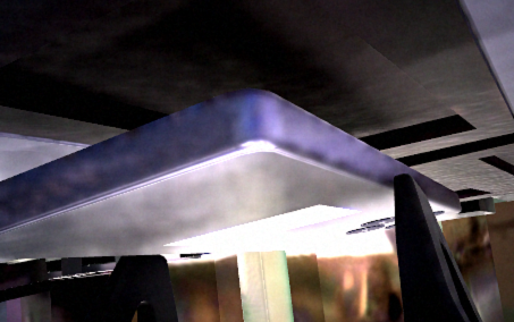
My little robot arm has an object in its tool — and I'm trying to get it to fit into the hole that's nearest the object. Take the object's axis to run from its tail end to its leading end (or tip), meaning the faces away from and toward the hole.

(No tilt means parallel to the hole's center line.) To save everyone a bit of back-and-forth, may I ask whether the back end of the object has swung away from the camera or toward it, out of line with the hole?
Toward
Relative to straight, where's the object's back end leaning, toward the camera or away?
It's leaning toward the camera.
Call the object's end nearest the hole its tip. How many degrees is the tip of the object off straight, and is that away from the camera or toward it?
4°, away from the camera
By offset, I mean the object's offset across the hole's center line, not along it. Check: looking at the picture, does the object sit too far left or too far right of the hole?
Too far left
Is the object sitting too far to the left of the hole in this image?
Yes
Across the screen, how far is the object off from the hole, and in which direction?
6.8 mm to the left
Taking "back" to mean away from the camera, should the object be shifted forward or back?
back
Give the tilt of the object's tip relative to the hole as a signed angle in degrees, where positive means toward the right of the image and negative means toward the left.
-4°
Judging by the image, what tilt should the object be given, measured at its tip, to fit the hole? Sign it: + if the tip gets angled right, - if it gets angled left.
4°
